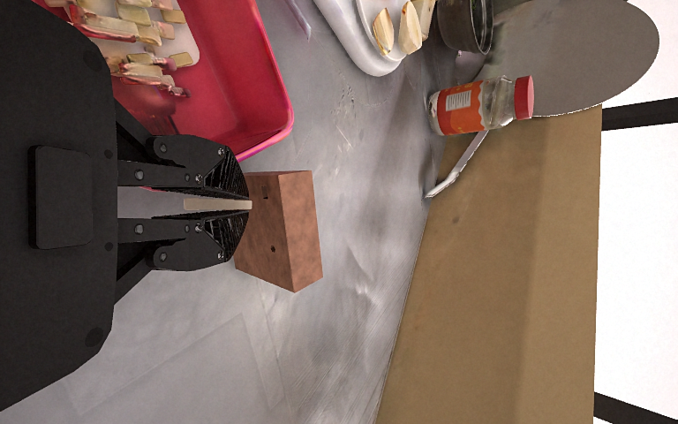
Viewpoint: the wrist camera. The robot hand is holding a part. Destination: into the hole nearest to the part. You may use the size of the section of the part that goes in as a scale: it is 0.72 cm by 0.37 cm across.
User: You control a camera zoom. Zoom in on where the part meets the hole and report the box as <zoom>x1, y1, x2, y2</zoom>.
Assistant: <zoom>180, 160, 280, 260</zoom>
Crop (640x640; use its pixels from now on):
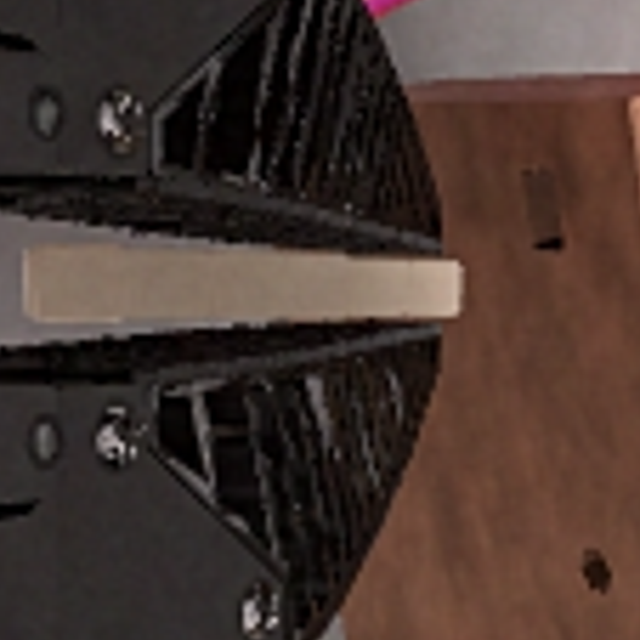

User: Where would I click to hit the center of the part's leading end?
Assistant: (454, 288)

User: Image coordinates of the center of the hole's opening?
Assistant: (542, 209)

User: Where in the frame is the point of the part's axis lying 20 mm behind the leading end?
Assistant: (289, 285)

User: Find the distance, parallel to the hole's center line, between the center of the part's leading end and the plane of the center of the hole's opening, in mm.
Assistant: 10.6 mm

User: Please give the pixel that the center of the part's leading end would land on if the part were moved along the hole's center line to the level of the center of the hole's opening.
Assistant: (532, 270)

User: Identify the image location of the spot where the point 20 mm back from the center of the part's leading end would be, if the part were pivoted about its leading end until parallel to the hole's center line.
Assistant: (291, 325)

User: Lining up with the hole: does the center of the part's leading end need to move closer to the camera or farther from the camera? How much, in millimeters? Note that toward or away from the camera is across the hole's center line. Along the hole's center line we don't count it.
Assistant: 5.3 mm closer

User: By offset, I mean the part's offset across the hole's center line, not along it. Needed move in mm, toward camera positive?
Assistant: 5.3 mm

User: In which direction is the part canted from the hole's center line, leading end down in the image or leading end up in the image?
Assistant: down

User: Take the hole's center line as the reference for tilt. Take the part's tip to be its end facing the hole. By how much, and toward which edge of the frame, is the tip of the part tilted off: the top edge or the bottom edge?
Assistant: 12° toward the bottom edge

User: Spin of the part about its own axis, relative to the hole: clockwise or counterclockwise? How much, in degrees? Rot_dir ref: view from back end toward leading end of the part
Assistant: Hard to tell from this view: probably between 10° clockwise and 29° counterclockwise. A closer look or another angle would help.
